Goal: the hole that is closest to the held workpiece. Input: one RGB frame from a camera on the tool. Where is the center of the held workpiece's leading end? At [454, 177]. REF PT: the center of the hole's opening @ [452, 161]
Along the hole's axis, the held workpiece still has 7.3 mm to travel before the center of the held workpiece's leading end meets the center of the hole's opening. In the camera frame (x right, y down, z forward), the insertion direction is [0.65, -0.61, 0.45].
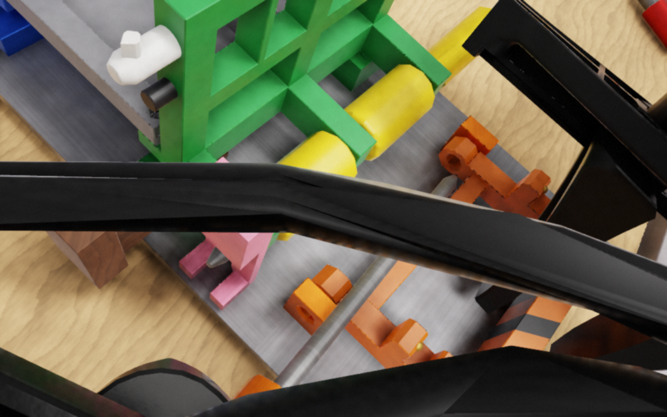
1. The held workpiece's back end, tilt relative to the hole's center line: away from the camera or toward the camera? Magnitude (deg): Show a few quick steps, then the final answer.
If it were straight, the held workpiece would be seen about 52° from end-on
It's seen about 40° from end-on
Its back end leans 52 - 40 = 12° toward the camera, so its leading end points away from the camera
Answer: Toward, 12°

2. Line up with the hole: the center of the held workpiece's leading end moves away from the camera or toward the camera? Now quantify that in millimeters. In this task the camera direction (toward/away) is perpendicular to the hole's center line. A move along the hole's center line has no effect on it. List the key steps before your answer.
Leading end at [454, 177], hole at [452, 161]
Gap along the axis ≈ 7.3 mm
Pushed straight in, it lands at [464, 166]
Its miss has a component of 4.5 px toward the camera
Scale that way ≈ 1.58 px/mm
Offset = 4.5 / 1.58 = 2.8 mm
Answer: Away, 2.8 mm

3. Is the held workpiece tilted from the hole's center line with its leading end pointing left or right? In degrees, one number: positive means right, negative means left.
-2

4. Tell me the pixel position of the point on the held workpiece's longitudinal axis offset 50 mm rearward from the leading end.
[393, 251]

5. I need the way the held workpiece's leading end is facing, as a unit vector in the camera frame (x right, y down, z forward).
[0.56, -0.54, 0.63]

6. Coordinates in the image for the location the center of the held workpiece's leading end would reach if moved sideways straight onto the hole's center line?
[442, 172]

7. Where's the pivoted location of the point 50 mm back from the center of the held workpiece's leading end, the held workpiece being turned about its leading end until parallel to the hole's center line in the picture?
[377, 258]

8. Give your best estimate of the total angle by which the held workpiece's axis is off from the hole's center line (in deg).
12°
